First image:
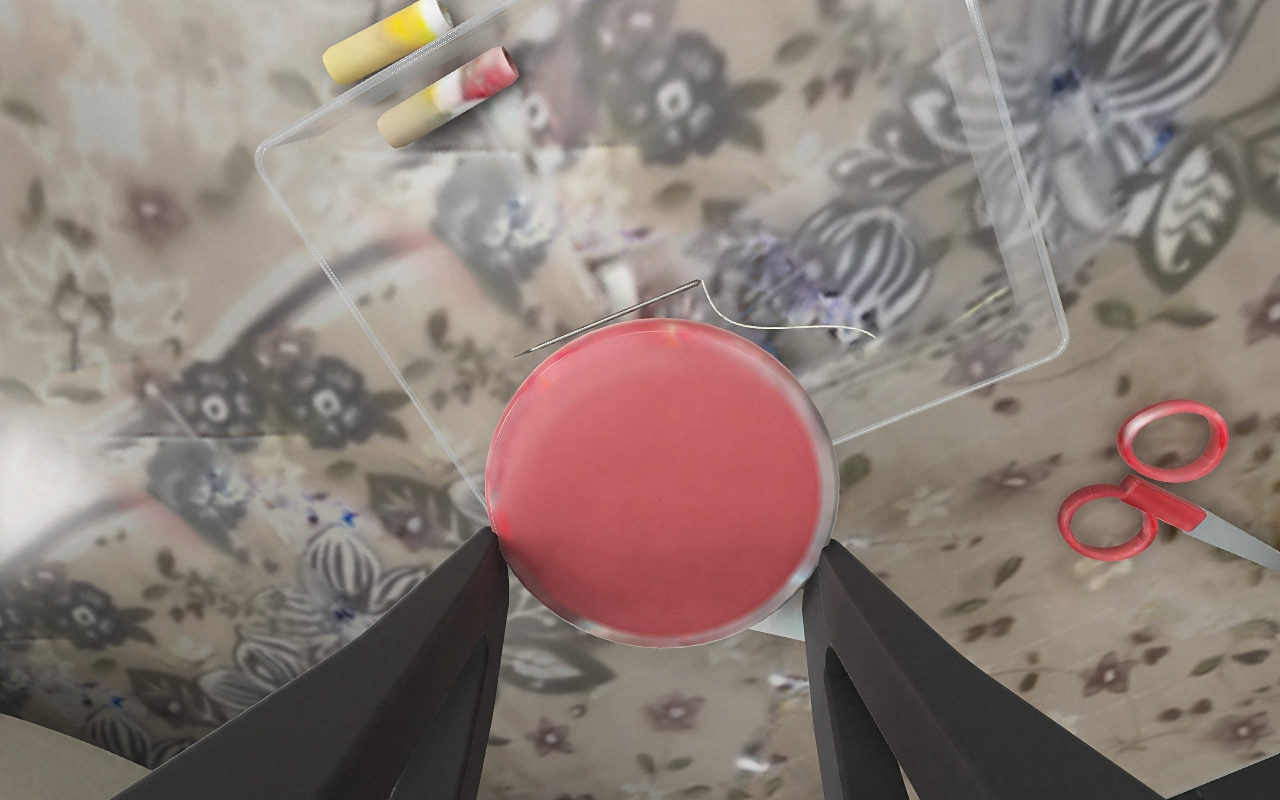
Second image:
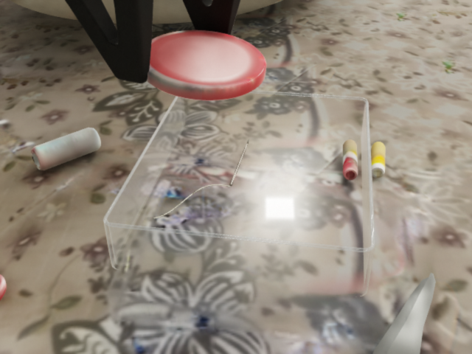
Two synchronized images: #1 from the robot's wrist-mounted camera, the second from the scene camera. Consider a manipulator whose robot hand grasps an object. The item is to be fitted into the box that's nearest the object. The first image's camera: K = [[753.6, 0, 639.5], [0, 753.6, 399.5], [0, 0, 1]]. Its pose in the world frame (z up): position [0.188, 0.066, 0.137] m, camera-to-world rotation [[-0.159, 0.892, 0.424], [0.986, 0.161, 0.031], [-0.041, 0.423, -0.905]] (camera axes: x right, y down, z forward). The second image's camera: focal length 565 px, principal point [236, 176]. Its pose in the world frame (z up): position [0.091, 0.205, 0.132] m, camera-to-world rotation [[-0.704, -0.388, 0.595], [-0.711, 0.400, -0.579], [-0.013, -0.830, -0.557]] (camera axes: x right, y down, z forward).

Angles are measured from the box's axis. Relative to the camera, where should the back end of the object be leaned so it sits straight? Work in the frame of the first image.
Away from the camera

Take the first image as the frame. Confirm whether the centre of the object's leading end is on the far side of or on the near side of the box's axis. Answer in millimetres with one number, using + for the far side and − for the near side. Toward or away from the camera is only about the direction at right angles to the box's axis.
26

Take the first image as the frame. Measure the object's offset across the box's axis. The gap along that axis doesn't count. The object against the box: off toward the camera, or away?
away
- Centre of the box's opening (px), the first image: [673, 255]
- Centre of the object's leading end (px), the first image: [660, 483]
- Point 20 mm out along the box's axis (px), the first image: [673, 293]
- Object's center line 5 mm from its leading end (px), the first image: [660, 499]
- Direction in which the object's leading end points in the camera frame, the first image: [0.04, -0.30, 0.95]
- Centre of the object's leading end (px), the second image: [202, 69]
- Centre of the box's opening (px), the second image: [256, 150]
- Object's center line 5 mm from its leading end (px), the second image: [203, 57]
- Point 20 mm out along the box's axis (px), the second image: [256, 102]
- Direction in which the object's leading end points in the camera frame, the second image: [-0.09, 0.78, 0.62]
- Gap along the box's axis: 26 mm
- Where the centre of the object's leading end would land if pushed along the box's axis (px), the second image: [205, 130]
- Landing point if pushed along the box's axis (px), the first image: [663, 403]

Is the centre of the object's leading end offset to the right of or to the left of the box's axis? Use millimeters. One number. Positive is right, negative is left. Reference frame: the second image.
-20

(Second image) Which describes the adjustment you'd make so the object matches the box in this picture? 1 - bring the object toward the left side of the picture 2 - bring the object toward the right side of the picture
2

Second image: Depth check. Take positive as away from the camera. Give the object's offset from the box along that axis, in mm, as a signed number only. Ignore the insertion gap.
+17

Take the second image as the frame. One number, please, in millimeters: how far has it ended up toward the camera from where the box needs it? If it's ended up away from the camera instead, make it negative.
-17 mm
